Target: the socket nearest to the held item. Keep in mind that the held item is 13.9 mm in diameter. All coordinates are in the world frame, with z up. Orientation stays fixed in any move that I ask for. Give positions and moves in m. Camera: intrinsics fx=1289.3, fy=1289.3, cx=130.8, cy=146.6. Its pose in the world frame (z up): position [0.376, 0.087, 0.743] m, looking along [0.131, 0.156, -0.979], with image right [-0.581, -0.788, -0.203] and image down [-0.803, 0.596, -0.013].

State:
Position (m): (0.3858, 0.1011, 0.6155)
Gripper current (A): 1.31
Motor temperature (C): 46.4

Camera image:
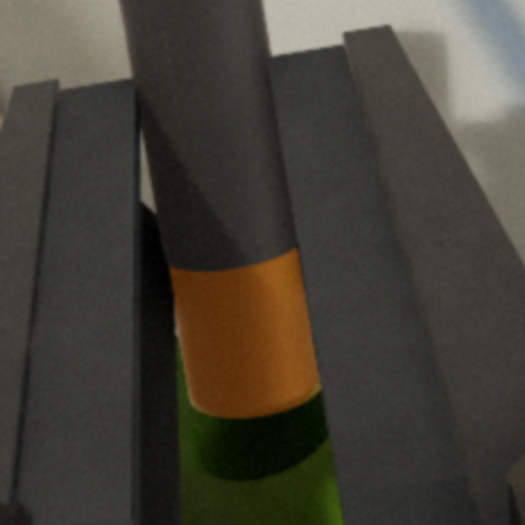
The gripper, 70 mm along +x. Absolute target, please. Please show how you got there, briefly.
Now at (0.3858, 0.1011, 0.6155)
Move by (0.0700, 0.0000, 0.0000)
x: 0.3858 + 0.0700 = 0.4558
y: 0.1011 + 0.0000 = 0.1011
z: 0.6155 + 0.0000 = 0.6155
So: (0.4558, 0.1011, 0.6155)

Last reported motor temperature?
46.4 C
